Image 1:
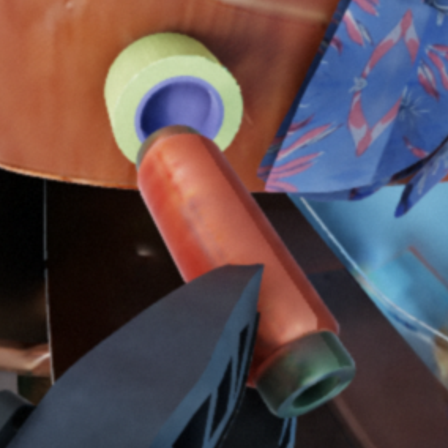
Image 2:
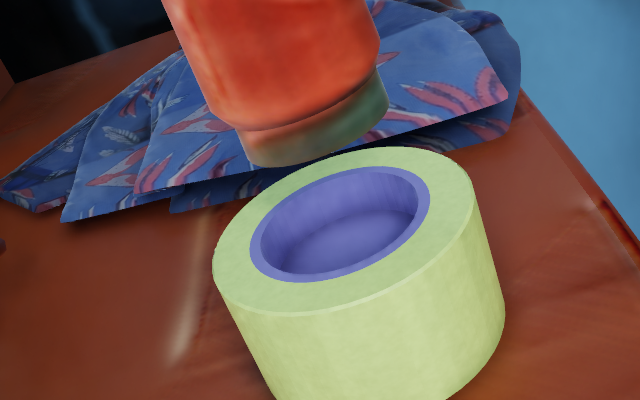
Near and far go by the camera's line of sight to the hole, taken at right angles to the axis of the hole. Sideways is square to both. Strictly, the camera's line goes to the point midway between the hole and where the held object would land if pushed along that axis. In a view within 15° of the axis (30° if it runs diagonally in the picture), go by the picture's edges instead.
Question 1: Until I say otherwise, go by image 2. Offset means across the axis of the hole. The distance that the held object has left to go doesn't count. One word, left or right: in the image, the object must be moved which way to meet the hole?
left

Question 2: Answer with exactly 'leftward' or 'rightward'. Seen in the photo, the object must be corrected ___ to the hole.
leftward

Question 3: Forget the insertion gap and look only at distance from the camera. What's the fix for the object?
Move it away from the camera.

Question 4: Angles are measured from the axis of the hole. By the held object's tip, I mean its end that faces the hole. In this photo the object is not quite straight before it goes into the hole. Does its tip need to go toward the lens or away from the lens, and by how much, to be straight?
Away from the lens, 3.3°

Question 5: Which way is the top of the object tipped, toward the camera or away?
away

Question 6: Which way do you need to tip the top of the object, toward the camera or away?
toward

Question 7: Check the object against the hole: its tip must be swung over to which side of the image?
Left
